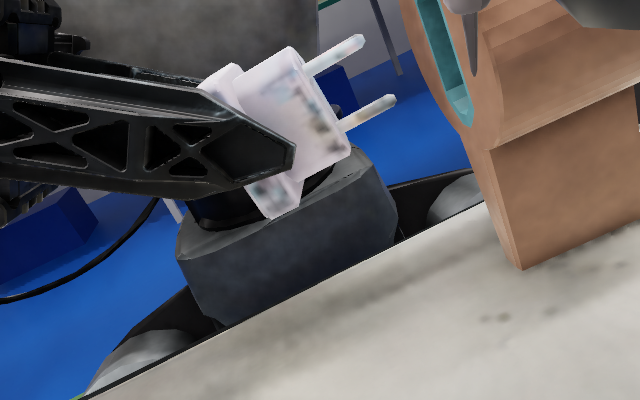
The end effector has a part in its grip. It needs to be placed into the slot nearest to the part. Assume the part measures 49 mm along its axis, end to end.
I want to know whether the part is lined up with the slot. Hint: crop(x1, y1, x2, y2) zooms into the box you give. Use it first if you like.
crop(210, 0, 540, 330)
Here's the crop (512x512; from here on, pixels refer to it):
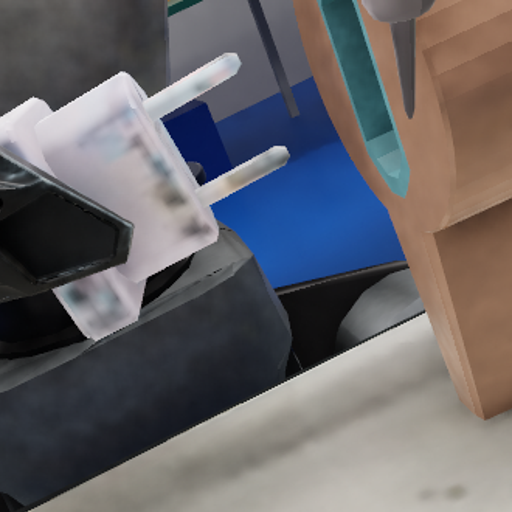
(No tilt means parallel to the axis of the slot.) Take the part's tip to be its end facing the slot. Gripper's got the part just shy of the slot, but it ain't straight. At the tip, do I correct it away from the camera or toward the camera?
Away
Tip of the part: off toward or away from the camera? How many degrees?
Toward, 14°
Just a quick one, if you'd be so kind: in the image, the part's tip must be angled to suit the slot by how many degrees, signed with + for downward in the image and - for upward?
+4°
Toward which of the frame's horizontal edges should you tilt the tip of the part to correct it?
Toward the bottom edge
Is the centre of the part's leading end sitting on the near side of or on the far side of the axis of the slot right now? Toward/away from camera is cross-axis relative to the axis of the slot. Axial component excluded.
Far side
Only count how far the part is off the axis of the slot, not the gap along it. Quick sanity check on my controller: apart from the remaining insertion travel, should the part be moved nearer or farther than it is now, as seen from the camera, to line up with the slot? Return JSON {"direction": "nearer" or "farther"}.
{"direction": "nearer"}
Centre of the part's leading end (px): (263, 106)
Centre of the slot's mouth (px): (360, 78)
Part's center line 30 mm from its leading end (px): (122, 185)
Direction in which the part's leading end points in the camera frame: [0.86, -0.43, -0.27]
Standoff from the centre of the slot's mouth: 15 mm
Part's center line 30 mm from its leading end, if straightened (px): (112, 176)
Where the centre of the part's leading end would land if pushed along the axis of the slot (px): (341, 70)
